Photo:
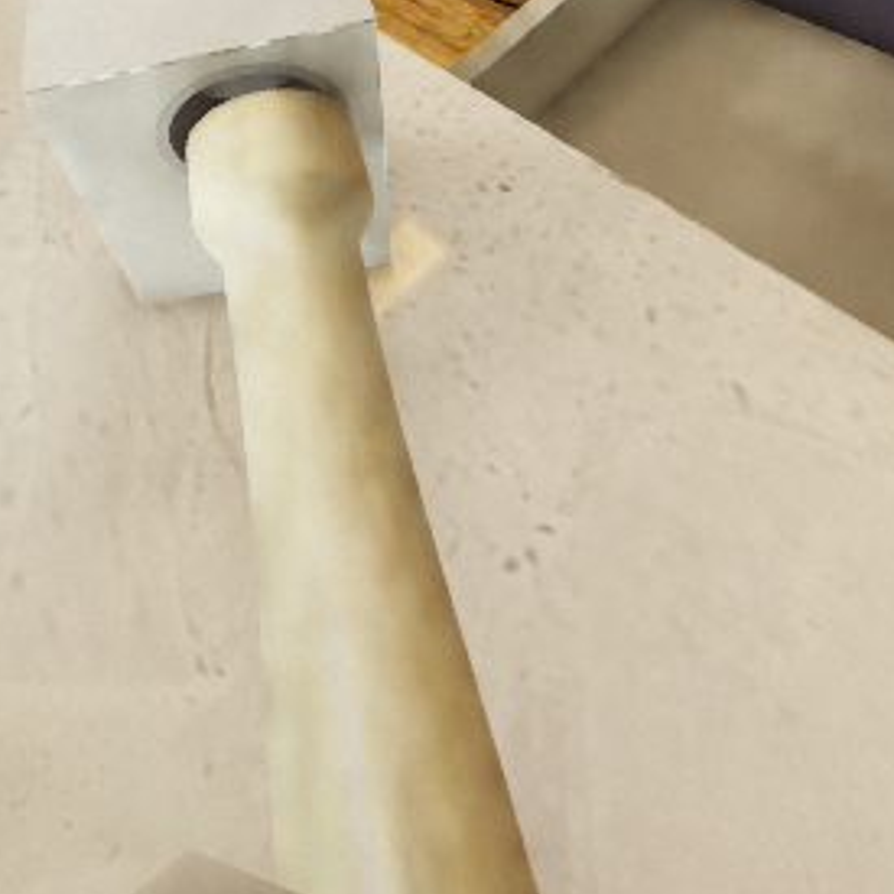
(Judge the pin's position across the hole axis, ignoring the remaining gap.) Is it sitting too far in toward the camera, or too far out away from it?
Too far in toward the camera

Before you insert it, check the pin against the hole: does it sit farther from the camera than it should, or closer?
Closer

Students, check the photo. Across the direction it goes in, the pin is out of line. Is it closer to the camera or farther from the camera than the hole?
Closer

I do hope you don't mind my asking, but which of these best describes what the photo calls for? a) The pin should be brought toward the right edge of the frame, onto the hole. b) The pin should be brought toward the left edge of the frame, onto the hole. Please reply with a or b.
b

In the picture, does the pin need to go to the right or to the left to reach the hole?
It needs to go to the left.

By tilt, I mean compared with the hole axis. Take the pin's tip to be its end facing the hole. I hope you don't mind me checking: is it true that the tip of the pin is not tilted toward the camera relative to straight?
No

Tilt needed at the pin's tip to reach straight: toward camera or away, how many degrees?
Away, 4°

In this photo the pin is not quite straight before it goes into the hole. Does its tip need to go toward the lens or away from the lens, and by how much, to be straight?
Away from the lens, 4°
